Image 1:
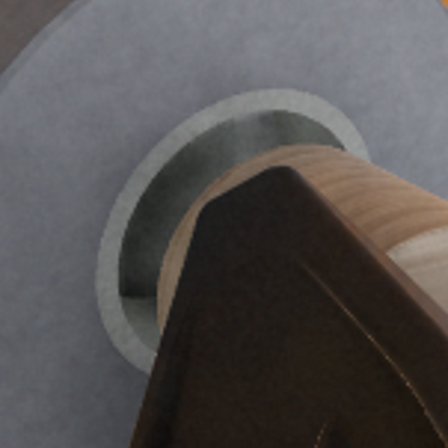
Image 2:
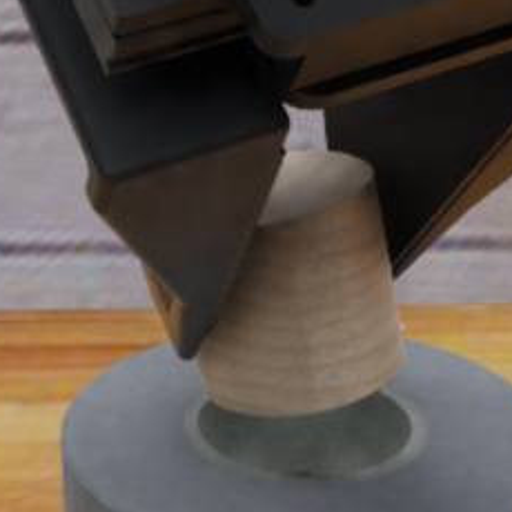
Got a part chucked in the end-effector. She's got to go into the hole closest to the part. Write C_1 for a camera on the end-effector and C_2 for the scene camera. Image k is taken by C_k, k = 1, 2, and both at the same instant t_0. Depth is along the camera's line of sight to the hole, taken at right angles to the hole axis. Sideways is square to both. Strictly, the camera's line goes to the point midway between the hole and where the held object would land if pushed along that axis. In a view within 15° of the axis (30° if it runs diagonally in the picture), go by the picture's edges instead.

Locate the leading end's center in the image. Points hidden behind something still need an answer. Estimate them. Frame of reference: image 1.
(287, 278)
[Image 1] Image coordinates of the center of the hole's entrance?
(246, 241)
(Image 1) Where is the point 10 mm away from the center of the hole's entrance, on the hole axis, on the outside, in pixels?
(295, 280)
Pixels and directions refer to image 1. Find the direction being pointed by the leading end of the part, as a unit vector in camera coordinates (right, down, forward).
[-0.53, -0.26, 0.81]
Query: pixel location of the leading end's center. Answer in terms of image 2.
(302, 367)
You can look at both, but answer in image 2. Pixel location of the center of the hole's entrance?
(303, 422)
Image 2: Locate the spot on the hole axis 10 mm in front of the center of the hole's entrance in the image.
(303, 361)
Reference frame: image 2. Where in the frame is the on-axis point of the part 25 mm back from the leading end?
(272, 211)
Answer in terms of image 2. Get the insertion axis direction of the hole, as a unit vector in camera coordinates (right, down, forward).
[0.03, 0.97, 0.25]
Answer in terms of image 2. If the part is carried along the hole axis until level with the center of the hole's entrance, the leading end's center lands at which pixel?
(302, 423)
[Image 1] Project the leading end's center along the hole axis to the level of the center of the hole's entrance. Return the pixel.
(243, 243)
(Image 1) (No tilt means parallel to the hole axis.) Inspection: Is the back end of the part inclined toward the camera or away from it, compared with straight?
The back end is inclined 10.1° toward the camera.
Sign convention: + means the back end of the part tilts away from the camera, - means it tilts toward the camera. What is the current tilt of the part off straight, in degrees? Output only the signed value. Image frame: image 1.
-10.1
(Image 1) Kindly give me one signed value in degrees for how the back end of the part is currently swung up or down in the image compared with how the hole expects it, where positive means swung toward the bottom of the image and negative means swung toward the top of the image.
-1.7°
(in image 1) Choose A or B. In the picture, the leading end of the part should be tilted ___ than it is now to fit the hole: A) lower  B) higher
B
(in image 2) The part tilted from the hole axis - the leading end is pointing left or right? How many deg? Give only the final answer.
right, 10.2°
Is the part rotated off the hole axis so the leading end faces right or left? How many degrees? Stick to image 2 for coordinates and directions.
right, 10.2°
